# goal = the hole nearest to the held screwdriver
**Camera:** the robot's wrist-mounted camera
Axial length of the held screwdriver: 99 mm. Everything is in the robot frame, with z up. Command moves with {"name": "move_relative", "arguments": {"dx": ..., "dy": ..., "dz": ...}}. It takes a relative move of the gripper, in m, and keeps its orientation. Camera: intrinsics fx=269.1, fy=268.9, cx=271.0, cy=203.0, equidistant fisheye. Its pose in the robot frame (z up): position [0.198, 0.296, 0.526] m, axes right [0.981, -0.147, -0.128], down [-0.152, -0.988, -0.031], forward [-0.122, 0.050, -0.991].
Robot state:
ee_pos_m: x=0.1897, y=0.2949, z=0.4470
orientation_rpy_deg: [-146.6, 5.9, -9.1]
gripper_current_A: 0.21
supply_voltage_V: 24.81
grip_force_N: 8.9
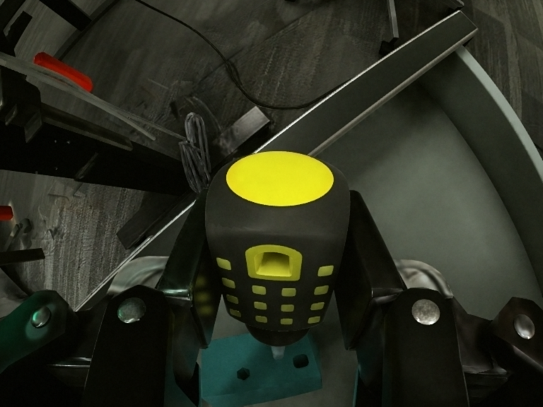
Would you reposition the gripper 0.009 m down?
{"name": "move_relative", "arguments": {"dx": 0.0000, "dy": 0.0000, "dz": -0.0090}}
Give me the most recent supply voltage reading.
24.81 V
